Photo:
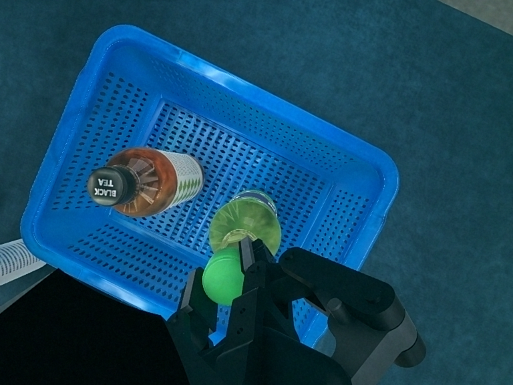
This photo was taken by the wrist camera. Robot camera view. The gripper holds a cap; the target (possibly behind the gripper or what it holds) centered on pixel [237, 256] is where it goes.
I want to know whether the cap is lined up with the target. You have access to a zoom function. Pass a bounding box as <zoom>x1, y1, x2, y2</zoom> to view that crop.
<zoom>180, 220, 280, 320</zoom>
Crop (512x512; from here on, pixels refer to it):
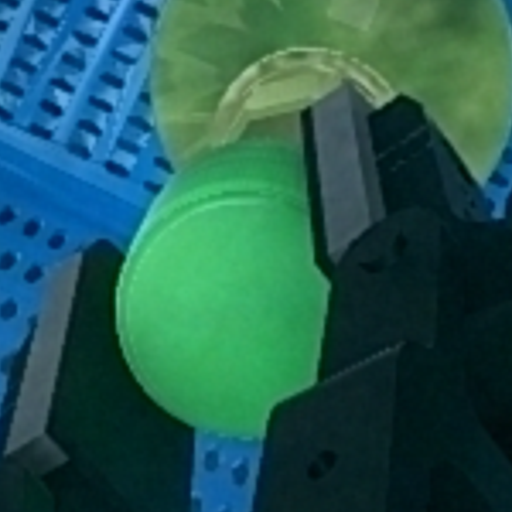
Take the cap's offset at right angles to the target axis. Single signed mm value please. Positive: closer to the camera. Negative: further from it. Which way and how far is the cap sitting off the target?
-3
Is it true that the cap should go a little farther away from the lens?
No
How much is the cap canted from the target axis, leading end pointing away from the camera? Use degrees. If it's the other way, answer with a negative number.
1
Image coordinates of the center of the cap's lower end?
(264, 259)
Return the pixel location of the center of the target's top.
(296, 185)
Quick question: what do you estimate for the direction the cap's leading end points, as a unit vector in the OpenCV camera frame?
[0.04, -0.07, 1.00]
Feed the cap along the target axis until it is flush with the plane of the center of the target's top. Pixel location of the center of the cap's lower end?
(285, 201)
